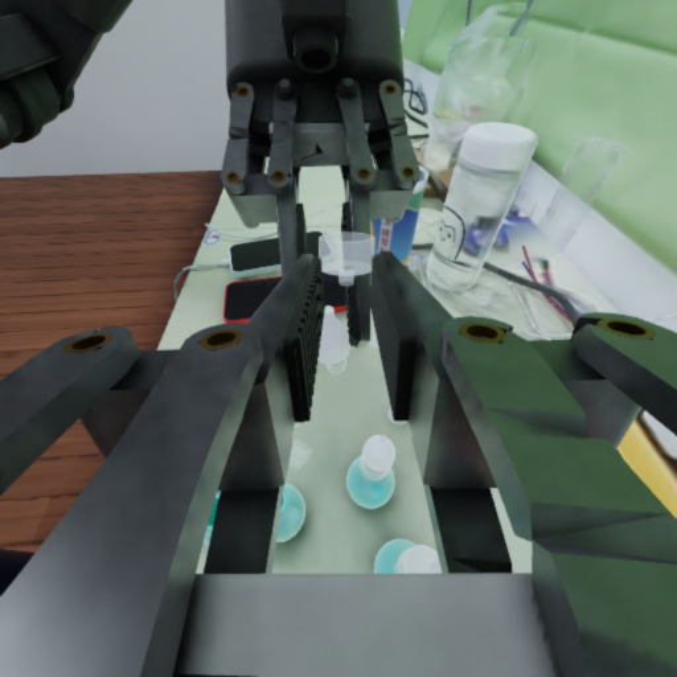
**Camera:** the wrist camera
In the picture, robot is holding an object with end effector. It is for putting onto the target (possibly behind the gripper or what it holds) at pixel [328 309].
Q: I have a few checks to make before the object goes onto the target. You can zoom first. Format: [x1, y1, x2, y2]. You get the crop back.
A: [280, 210, 420, 350]
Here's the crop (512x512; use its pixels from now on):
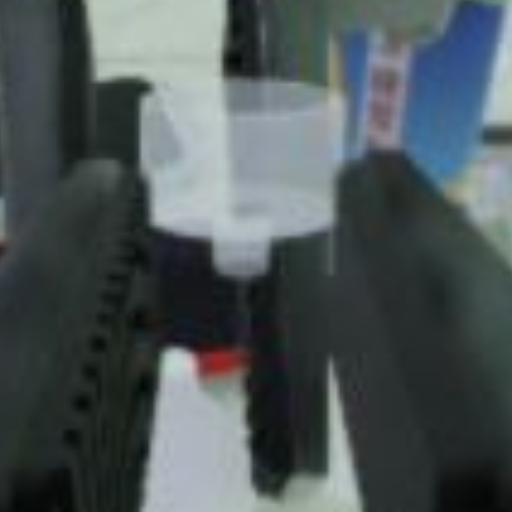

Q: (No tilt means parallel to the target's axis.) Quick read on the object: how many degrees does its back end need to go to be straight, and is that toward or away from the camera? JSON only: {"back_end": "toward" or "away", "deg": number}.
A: {"back_end": "toward", "deg": 21}

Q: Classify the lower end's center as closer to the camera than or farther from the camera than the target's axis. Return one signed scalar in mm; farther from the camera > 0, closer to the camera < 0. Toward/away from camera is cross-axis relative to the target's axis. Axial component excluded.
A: -1.8

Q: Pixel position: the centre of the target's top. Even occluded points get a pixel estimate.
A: (175, 363)

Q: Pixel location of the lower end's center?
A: (241, 268)

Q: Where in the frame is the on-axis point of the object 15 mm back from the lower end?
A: (242, 117)

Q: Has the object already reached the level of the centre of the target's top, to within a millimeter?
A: no

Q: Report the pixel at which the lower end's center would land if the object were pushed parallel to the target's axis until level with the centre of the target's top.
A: (238, 373)
